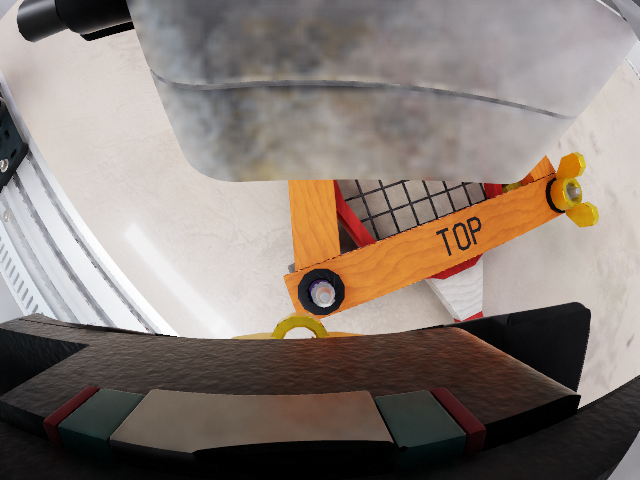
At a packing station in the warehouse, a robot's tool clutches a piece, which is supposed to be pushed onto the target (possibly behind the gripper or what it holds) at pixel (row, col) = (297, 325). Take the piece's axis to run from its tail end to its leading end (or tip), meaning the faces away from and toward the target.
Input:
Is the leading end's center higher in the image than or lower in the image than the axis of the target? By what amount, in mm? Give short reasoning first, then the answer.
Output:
Leading end at (300, 338), target at (325, 297)
Gap along the axis ≈ 21.1 mm
Pushed straight on, it lands at (300, 327)
Its miss has a component of 30.4 px down in the image
Scale that way ≈ 2.06 px/mm
Offset = 30.4 / 2.06 = 14.8 mm
Final answer: 14.8 mm lower
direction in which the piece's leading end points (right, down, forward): [-0.07, 0.13, 0.99]
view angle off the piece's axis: 10 degrees
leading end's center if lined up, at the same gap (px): (329, 303)
